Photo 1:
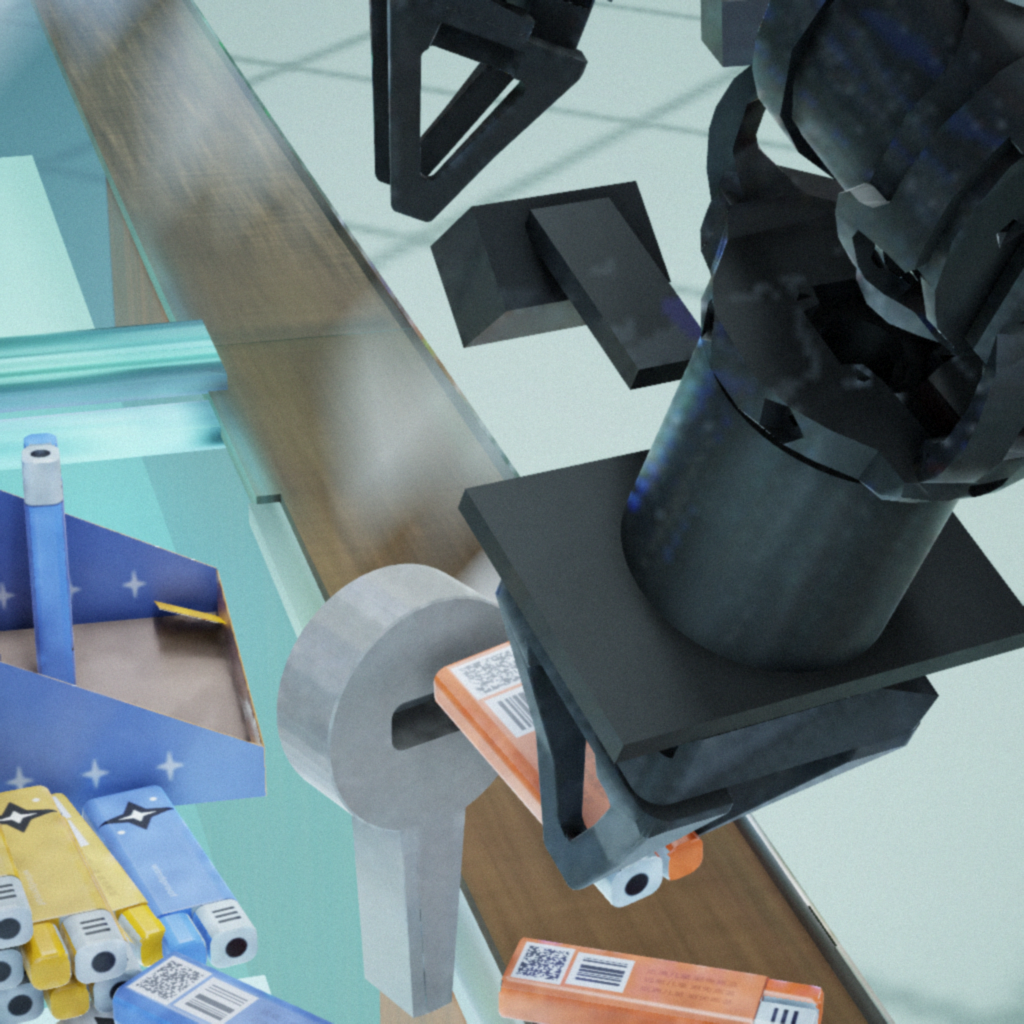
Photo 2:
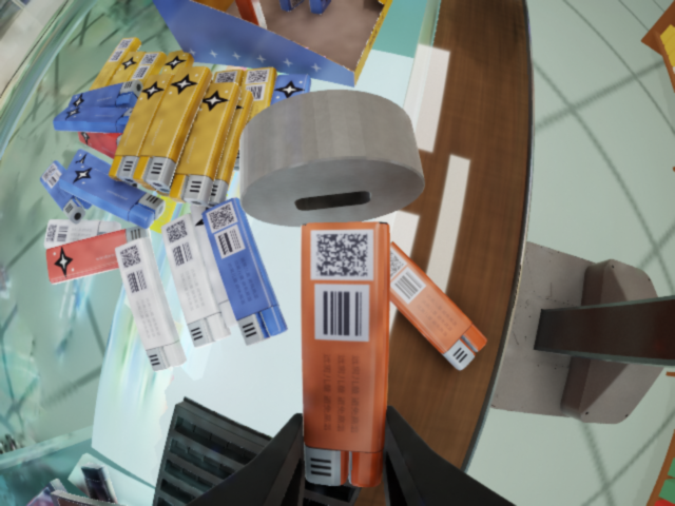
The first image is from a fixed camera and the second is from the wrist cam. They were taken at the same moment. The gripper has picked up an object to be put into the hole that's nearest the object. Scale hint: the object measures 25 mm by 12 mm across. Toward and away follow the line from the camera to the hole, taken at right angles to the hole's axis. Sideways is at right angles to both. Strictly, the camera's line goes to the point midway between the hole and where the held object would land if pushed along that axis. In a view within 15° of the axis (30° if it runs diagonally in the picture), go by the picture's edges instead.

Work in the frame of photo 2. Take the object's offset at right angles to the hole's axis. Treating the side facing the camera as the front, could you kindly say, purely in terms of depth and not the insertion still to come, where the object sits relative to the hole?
In front of it
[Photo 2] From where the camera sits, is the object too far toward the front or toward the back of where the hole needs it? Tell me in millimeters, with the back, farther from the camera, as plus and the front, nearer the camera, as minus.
-18 mm
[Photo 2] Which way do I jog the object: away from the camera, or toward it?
away
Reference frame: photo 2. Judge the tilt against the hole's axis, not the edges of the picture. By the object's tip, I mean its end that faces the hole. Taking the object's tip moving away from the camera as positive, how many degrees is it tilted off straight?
-10°
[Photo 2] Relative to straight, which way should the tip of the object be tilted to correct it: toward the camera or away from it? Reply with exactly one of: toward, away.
away
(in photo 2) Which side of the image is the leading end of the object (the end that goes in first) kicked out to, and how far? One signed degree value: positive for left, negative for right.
-7°
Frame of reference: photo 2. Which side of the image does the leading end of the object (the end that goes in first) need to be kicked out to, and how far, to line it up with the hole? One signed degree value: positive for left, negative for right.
7°
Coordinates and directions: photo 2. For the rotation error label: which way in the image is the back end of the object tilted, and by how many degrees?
Left, 7°
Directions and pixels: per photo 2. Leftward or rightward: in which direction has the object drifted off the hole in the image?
Rightward
